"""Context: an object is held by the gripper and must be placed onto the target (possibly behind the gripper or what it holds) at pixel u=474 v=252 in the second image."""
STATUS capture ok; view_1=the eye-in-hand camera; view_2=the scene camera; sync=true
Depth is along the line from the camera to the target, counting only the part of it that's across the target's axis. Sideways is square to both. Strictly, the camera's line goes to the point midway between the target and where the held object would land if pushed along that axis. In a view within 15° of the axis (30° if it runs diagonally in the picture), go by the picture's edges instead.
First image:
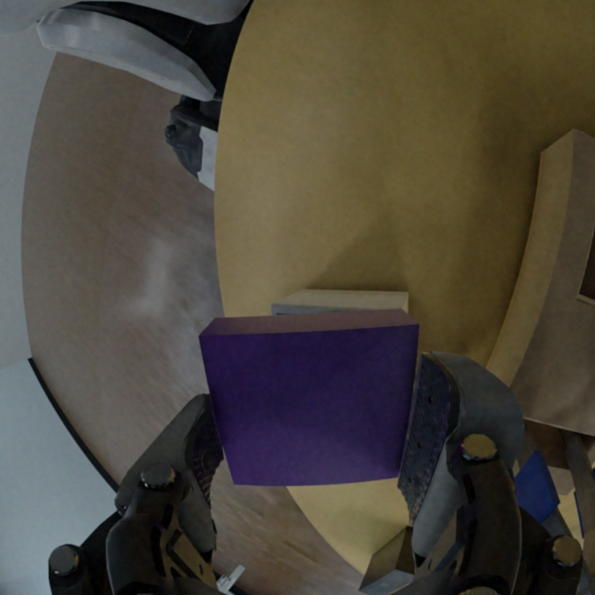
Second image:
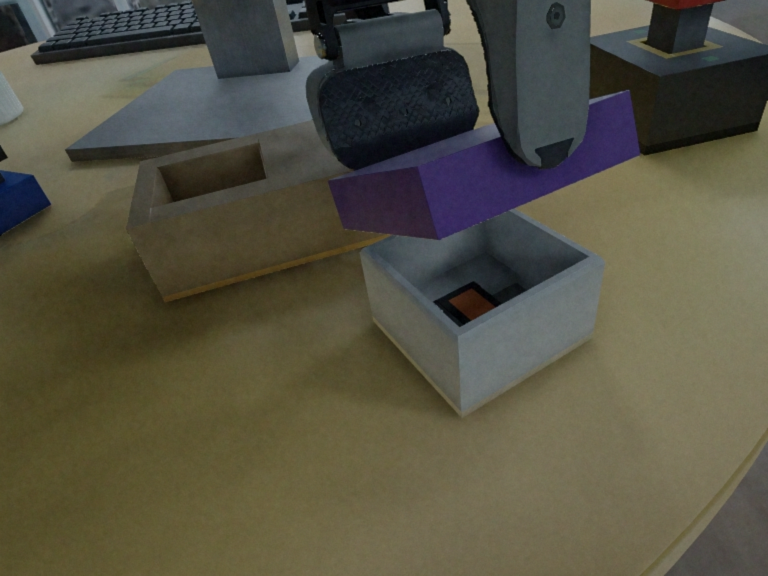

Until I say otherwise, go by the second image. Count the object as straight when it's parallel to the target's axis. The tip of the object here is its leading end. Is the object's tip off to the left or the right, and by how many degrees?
The right, 13°

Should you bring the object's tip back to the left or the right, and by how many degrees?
The left, 13°

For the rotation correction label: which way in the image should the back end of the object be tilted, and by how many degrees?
Right, 13°

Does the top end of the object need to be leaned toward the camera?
Yes

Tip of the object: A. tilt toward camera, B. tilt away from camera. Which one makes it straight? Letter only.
B

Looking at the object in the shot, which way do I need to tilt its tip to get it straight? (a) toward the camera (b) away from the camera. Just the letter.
b
